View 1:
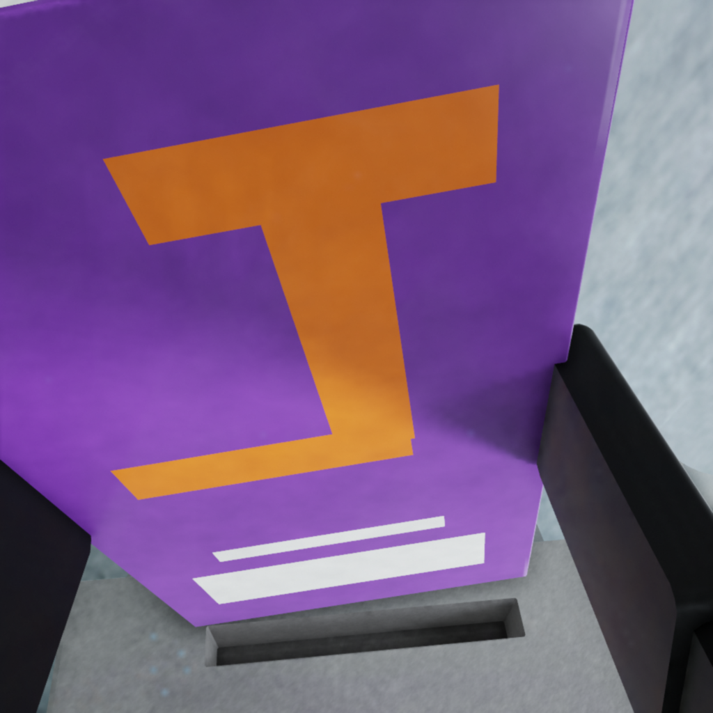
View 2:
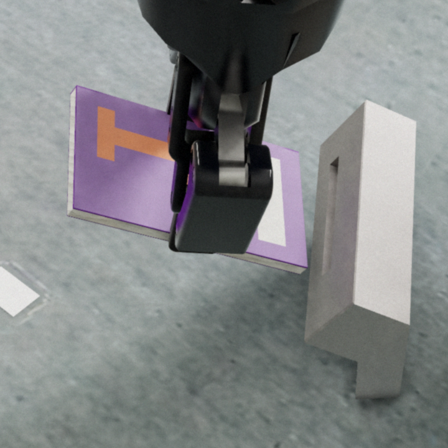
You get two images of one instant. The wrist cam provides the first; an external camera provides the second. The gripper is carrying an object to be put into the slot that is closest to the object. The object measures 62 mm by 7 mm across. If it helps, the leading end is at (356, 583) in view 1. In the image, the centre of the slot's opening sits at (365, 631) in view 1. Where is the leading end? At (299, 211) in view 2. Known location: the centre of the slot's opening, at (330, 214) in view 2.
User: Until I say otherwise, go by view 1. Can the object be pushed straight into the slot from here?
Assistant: Not yet. Tilt the object's back end 8 degrees right and 3 degrees away from the camera, pivoting on its leading end. Move the object 2.1 mm right and 4.5 mm towards the camera. Then guide it straight in.
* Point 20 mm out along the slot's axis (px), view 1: (368, 595)
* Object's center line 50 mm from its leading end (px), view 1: (303, 462)
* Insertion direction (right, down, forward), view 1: [-0.01, 0.62, 0.78]
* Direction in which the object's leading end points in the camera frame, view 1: [0.14, 0.57, 0.81]
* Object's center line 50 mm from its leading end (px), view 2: (202, 185)
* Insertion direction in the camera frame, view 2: [0.89, 0.33, 0.32]
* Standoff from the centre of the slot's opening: 13.5 mm
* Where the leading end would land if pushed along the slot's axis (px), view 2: (324, 221)
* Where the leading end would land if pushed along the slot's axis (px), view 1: (356, 607)
